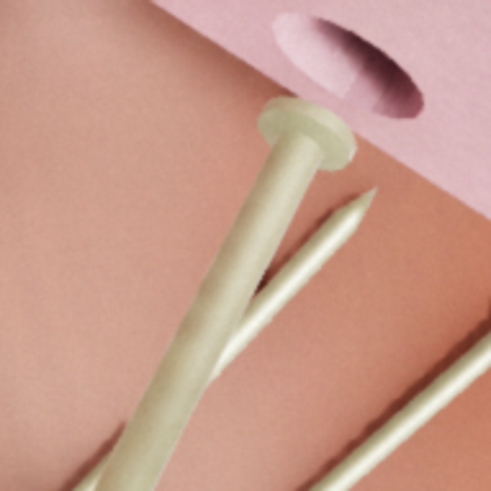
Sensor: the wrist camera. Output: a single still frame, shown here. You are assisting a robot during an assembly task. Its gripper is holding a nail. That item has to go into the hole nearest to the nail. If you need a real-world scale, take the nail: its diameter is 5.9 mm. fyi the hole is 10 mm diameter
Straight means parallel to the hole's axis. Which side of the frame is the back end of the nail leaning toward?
Right

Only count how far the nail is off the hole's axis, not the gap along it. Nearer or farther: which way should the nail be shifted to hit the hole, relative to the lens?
Nearer

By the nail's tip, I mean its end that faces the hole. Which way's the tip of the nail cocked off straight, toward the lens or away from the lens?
Away

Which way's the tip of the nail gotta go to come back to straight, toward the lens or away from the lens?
Toward

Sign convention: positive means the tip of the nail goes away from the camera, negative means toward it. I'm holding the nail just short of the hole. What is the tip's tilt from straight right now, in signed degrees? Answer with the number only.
10
